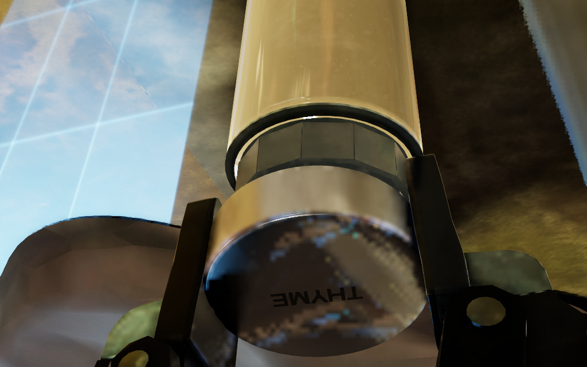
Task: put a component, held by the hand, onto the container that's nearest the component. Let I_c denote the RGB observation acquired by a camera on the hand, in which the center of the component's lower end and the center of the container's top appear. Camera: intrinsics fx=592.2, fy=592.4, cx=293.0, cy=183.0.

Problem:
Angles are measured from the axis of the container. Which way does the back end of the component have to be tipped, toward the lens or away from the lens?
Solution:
Away from the lens
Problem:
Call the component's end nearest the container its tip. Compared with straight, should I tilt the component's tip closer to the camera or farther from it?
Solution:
Closer to the camera.
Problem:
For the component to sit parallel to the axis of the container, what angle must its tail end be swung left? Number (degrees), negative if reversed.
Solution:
2
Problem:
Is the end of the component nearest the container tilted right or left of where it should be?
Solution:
left
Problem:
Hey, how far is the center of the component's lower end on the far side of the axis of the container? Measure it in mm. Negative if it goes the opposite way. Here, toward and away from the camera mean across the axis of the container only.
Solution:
3.2
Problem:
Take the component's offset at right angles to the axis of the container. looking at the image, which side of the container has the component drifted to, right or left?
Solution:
left
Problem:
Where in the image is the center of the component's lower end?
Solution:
(315, 246)
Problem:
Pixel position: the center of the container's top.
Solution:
(323, 212)
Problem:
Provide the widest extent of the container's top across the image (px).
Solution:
179
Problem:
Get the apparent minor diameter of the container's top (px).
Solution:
99
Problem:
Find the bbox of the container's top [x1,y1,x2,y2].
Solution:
[234, 157, 413, 256]
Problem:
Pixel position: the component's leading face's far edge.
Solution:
(315, 311)
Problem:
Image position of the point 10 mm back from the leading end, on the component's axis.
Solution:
(316, 284)
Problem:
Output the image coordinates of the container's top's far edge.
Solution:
(322, 257)
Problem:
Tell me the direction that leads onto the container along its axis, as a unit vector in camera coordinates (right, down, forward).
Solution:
[0.04, -0.81, 0.59]
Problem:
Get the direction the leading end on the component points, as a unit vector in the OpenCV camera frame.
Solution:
[0.01, -0.65, 0.76]
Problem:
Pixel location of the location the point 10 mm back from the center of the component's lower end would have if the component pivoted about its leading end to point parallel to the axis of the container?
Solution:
(314, 290)
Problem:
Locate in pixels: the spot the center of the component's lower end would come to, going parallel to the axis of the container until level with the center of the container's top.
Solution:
(315, 221)
